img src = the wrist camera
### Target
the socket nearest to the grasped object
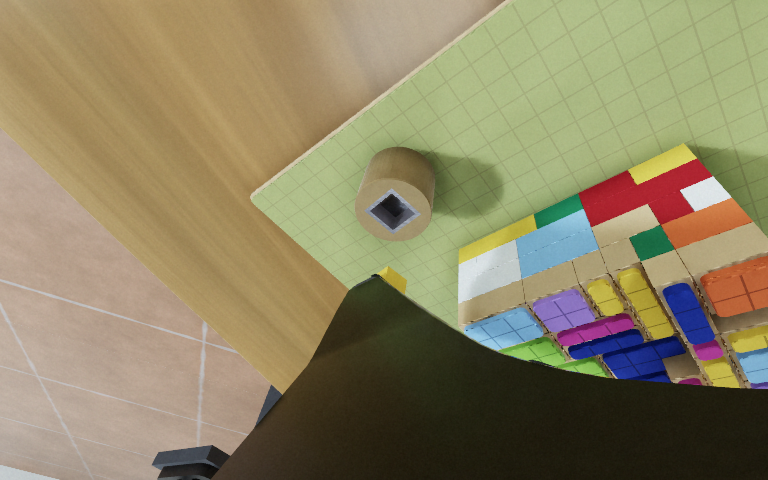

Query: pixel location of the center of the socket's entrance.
[392, 212]
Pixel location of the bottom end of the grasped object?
[389, 278]
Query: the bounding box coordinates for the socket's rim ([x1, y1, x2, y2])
[369, 193, 415, 230]
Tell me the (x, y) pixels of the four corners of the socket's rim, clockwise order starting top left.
[369, 211], [391, 193], [415, 213], [392, 230]
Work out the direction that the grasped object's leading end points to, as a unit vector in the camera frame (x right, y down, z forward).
[0.16, -0.65, 0.74]
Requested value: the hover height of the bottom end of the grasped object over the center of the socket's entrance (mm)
17.5
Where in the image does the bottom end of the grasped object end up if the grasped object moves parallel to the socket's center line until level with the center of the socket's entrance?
[396, 241]
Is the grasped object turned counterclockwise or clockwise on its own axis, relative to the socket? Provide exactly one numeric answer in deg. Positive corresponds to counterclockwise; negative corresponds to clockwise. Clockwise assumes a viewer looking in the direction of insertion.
1.3
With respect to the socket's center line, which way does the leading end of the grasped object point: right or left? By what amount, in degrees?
0.3 degrees right
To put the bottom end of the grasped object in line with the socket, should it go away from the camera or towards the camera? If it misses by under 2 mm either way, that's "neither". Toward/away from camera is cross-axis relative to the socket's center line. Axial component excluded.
towards
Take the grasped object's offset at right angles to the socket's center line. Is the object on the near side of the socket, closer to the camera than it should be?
No
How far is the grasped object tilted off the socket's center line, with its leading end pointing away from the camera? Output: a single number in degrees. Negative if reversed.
-0.5
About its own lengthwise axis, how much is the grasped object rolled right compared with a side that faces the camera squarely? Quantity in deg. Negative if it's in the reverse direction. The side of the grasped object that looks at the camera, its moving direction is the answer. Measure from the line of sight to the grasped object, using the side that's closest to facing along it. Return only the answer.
34.1
